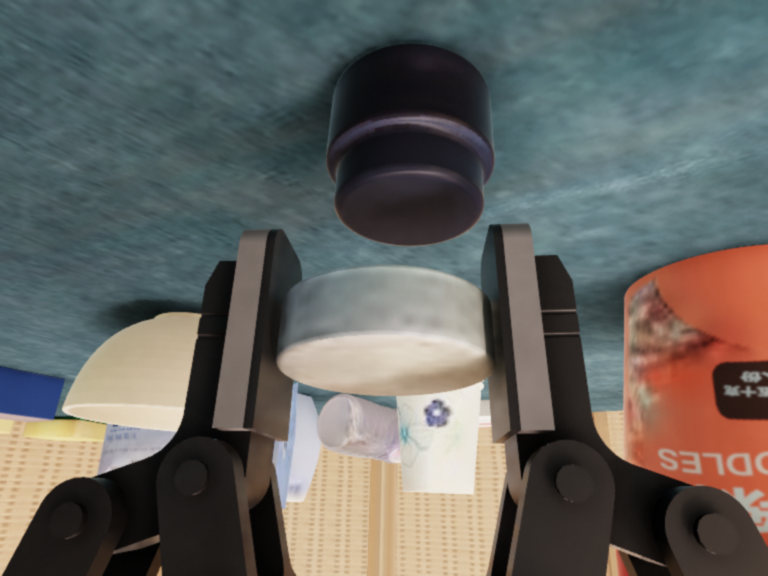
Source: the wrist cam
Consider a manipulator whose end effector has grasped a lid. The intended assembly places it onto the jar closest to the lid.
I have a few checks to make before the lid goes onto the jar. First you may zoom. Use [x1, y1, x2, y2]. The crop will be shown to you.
[180, 10, 650, 480]
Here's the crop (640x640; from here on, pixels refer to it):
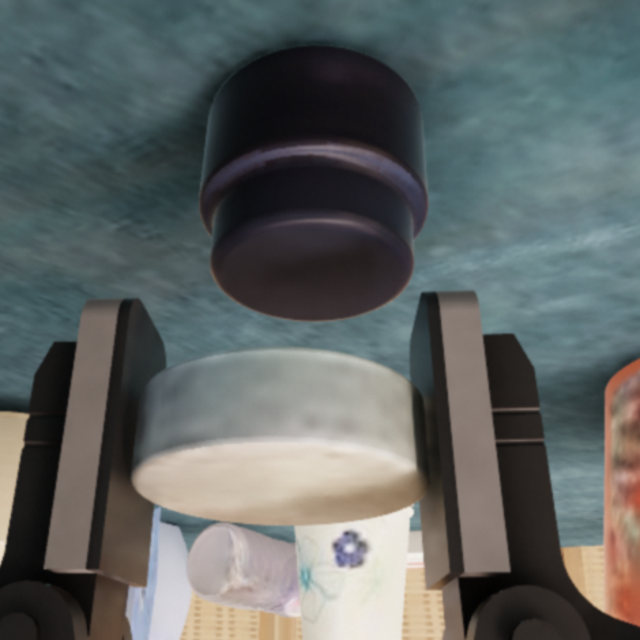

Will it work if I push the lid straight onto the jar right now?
Not yet. Tilt the lid's back end 3° away from the viewer, pivoting on its leading end. Shift the lid 4 mm to the right and 9 mm away from the viewer. Then slide it straight on.

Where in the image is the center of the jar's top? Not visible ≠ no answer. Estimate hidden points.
(310, 279)

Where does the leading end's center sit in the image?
(281, 408)

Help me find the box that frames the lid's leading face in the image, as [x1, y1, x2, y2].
[140, 343, 423, 453]

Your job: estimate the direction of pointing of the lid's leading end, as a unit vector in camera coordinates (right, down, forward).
[0.02, -0.91, 0.42]

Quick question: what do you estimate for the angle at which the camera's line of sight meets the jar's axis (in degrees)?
60

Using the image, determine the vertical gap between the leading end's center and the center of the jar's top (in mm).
26

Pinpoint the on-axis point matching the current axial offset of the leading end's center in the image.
(306, 428)

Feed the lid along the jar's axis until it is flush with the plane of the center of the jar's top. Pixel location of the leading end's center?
(288, 251)

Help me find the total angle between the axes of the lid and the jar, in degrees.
3
